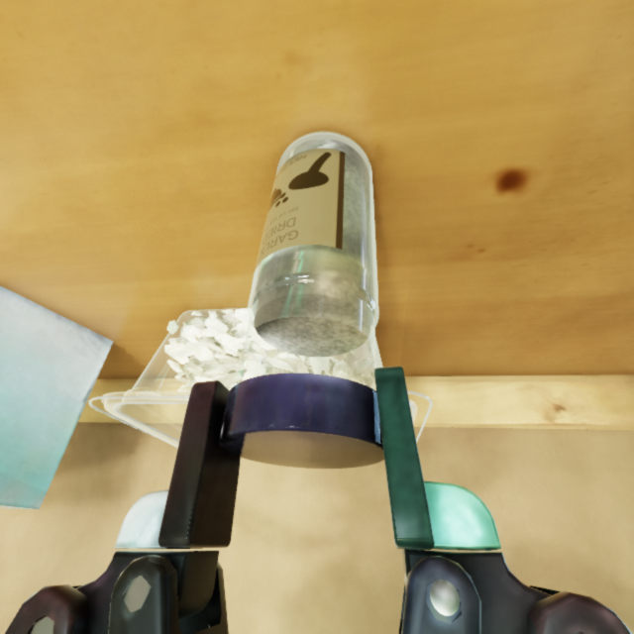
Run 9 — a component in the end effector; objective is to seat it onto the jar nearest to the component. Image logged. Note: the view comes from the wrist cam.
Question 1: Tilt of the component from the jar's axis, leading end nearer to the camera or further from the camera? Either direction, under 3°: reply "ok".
ok
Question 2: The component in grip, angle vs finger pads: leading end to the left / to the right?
Right
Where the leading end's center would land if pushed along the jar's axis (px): [313, 335]
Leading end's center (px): [307, 405]
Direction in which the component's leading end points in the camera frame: [0.05, -0.83, 0.55]
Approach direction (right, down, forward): [0.06, -0.83, 0.56]
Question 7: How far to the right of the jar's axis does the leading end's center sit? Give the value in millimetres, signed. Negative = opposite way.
0.5
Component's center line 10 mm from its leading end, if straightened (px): [304, 441]
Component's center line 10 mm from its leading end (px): [304, 441]
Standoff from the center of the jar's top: 23.3 mm
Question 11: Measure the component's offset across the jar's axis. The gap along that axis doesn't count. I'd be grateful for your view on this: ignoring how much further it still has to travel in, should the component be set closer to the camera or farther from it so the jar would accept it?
closer
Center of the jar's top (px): [312, 330]
